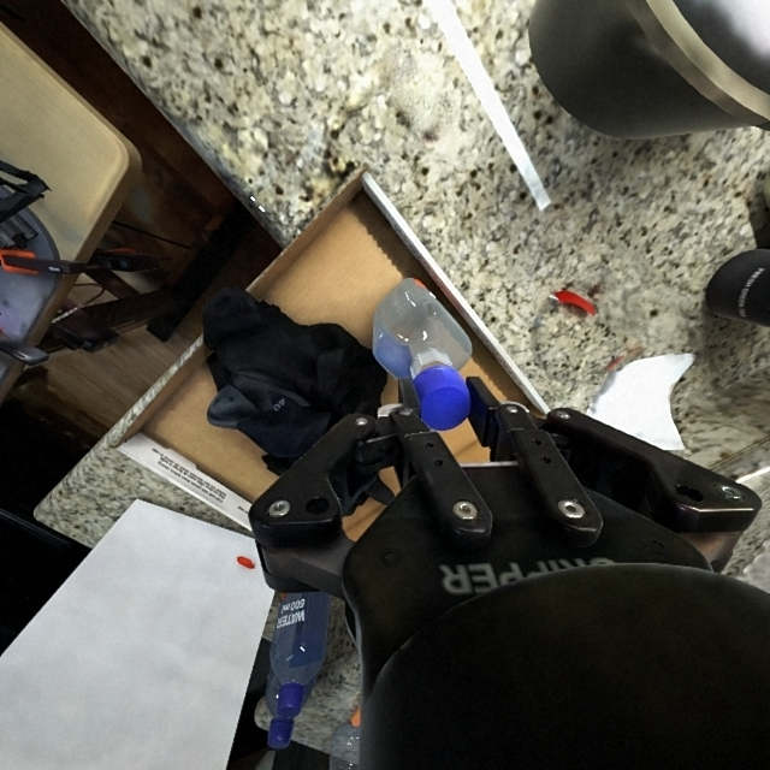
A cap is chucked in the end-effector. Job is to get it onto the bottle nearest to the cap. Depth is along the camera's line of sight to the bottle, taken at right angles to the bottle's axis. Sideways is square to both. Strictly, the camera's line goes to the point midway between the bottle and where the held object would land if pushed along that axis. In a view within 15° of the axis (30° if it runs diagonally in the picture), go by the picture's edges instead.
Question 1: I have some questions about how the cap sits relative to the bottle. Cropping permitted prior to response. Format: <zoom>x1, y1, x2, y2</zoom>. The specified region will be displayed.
<zoom>360, 310, 490, 440</zoom>
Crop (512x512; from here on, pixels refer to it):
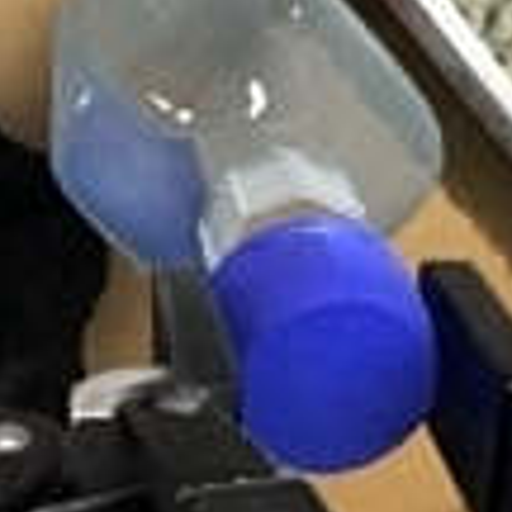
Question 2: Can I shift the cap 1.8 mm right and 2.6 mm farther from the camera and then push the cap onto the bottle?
No. That move goes the wrong way. Shift the cap 1.8 mm right and 2.6 mm closer to the camera. Then slide it straight on.
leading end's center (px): [303, 318]
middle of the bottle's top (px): [296, 268]
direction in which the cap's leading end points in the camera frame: [-0.04, -0.40, 0.91]
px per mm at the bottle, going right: 6.8
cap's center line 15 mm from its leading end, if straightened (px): [324, 368]
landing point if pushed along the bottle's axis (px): [291, 287]
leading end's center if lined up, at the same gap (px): [309, 298]
